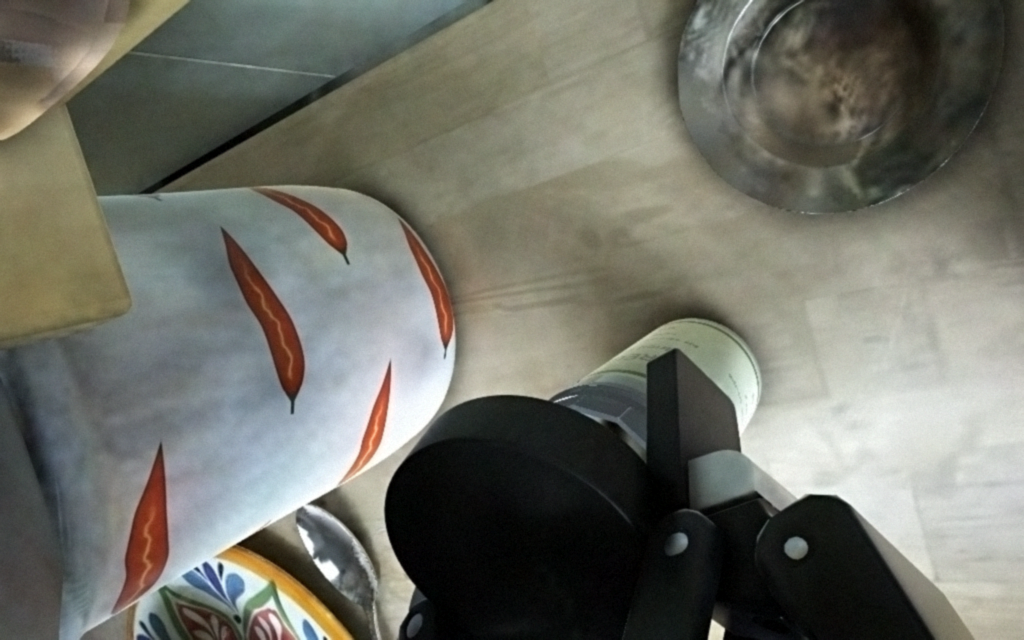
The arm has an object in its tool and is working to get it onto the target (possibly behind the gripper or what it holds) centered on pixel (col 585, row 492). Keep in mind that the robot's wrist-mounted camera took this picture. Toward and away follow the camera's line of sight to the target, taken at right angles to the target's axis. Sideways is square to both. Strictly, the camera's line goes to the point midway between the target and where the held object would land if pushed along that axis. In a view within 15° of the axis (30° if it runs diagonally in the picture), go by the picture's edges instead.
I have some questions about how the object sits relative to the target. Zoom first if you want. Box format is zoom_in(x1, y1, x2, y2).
zoom_in(290, 90, 840, 640)
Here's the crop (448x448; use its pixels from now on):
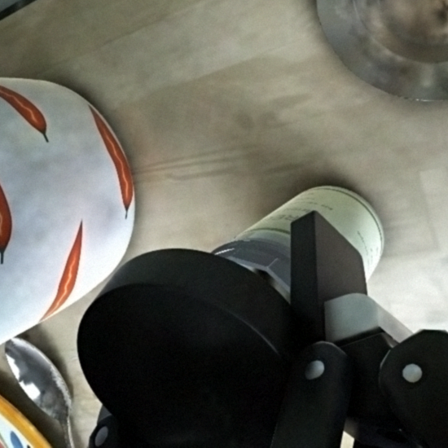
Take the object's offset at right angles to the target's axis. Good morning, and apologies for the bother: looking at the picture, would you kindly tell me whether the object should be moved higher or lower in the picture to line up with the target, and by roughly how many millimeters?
Lower, by 4.9 mm
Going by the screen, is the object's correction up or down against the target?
The correction is down on the screen.
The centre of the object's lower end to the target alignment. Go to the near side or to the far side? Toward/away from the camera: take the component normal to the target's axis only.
far side
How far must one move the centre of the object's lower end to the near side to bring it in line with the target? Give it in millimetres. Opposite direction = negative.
-15.6
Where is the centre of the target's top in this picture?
(240, 327)
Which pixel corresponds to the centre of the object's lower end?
(201, 339)
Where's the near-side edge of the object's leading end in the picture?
(265, 278)
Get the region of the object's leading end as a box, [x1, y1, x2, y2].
[103, 247, 312, 420]
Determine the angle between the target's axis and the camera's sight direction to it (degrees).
36
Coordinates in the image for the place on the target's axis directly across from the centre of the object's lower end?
(179, 390)
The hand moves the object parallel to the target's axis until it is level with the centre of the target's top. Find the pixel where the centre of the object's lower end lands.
(260, 283)
